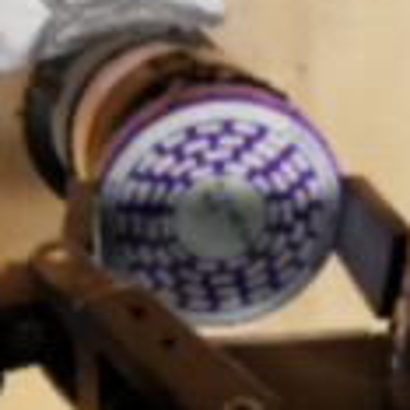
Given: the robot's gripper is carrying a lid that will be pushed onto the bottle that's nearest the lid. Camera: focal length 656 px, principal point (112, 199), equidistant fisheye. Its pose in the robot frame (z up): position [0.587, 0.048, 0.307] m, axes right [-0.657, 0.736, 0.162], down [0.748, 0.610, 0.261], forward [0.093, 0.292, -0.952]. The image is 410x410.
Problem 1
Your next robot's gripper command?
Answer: Tilt the lid's back end 8.1° right and 9.0° up in the image, pivoting on its leading end. Shift the lid 0.73 cm right and 0.36 cm up in the image. Then slide it straight on.
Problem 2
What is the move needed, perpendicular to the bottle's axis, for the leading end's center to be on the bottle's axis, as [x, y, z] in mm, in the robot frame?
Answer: [-7.6, 3.0, 0.0]
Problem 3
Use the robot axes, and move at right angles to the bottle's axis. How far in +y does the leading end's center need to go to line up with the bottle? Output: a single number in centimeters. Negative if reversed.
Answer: 0.30
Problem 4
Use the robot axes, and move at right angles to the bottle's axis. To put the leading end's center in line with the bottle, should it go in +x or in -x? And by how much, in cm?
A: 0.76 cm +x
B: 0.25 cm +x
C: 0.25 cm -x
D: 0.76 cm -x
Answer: D
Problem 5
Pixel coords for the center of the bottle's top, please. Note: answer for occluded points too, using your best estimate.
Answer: (226, 181)
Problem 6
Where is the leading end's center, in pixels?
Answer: (215, 207)
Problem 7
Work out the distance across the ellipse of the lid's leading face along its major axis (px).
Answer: 252 px
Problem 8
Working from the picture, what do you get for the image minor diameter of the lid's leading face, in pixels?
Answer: 226 px
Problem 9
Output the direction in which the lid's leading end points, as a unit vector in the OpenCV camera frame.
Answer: [-0.02, -0.41, 0.91]
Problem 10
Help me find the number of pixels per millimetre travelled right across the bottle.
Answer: 3.3
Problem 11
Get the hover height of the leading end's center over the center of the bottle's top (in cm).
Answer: 1.32 cm
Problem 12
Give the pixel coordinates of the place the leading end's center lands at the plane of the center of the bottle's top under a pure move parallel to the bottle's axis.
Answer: (201, 194)
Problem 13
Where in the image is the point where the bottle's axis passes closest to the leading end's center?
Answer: (242, 192)
